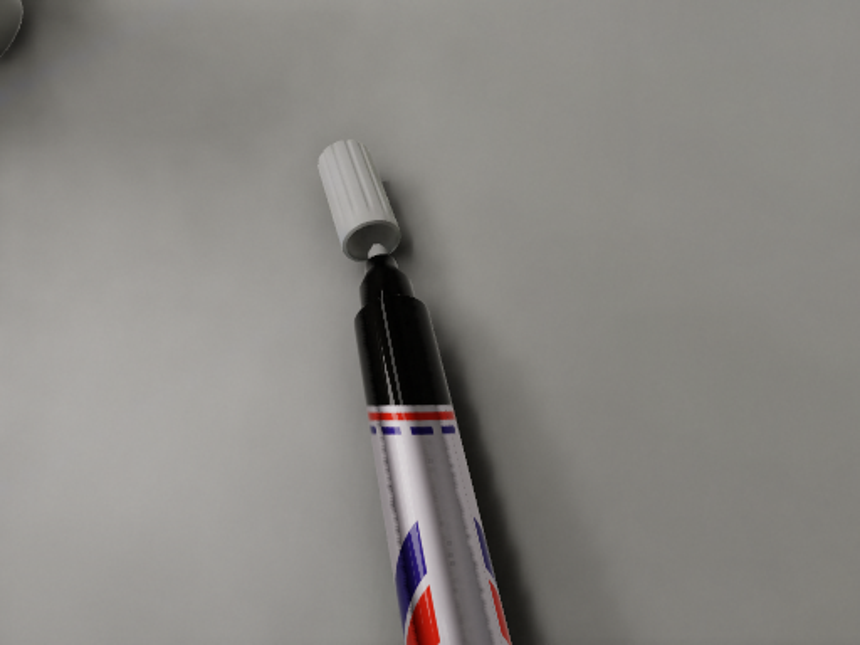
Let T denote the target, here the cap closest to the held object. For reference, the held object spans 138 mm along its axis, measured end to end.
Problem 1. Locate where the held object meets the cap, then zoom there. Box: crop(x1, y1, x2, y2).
crop(320, 160, 500, 340)
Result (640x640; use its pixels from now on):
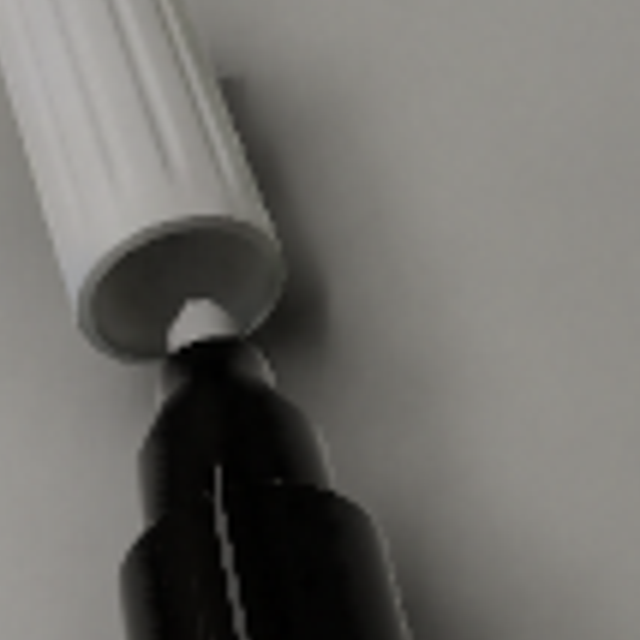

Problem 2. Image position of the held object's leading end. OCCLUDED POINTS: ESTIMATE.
(198, 304)

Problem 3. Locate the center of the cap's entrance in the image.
(182, 296)

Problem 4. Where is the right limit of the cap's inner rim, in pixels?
(271, 265)

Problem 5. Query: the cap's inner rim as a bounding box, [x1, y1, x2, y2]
[89, 228, 272, 360]

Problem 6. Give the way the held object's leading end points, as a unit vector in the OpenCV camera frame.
[-0.19, -0.76, 0.62]

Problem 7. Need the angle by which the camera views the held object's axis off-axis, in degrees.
45°

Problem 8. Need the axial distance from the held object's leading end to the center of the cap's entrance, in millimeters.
3.4 mm

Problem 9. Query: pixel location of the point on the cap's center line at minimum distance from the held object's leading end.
(195, 335)

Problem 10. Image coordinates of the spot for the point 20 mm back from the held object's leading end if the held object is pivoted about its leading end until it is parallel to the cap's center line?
(286, 561)

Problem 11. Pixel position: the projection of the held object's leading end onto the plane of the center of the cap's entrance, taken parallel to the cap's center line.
(184, 265)

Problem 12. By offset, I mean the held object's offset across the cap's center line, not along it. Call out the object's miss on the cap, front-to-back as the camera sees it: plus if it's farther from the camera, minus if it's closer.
-2.6 mm

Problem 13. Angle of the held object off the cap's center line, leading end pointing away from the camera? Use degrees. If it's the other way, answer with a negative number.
+5

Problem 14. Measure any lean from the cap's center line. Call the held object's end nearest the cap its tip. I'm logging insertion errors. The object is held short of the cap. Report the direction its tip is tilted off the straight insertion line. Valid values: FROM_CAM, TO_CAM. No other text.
FROM_CAM
